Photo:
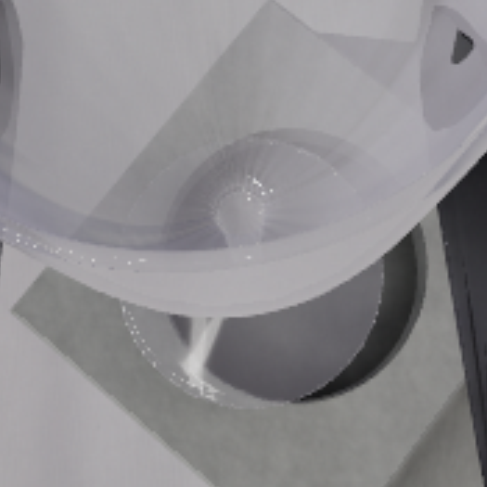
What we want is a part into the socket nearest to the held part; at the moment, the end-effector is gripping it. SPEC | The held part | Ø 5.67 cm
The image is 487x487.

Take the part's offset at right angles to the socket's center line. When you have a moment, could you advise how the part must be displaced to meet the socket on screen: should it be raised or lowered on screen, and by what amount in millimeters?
Raised, 2.0 mm

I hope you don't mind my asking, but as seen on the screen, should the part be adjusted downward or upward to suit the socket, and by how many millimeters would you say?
Upward, 2.0 mm

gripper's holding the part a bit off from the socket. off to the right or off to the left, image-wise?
to the left

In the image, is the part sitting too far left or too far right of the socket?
Left

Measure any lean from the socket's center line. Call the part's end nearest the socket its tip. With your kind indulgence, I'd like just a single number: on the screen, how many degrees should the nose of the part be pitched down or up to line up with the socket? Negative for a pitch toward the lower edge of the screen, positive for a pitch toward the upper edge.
+4°

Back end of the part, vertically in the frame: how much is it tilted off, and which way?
4°, up

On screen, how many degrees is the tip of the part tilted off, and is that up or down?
4°, down
